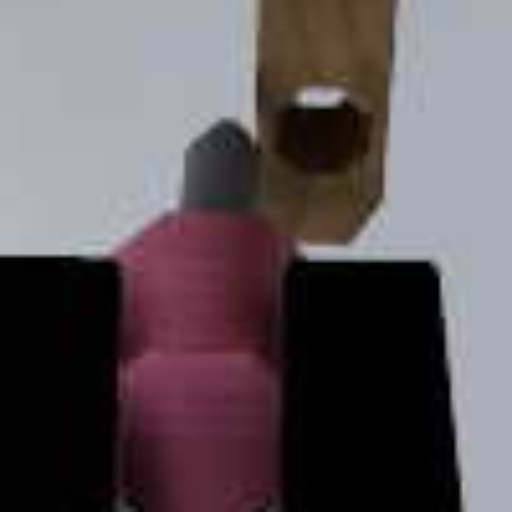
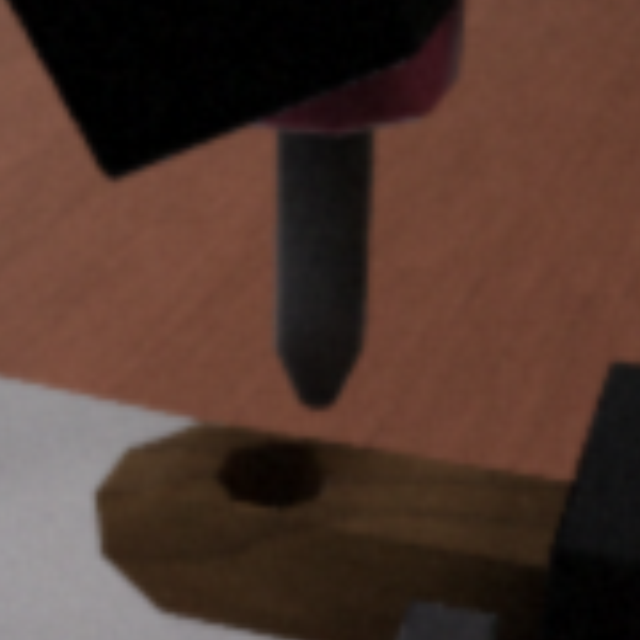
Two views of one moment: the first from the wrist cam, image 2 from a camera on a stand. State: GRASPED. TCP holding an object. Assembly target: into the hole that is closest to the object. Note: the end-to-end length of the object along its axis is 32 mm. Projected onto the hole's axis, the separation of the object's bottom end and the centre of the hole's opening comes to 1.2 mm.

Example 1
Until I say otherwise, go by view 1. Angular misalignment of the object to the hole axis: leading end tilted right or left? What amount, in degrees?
Right, 1 degree

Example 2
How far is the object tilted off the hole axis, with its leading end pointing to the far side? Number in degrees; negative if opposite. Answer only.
1
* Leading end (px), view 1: (227, 130)
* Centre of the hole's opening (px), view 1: (322, 131)
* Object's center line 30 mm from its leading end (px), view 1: (201, 421)
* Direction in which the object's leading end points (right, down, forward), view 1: [0.01, -0.57, 0.82]
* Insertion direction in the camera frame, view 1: [-0.01, -0.58, 0.81]
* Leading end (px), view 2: (317, 404)
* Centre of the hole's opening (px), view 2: (275, 473)
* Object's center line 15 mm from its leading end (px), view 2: (324, 168)
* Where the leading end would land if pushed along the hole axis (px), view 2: (317, 420)
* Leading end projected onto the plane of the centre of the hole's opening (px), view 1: (227, 121)
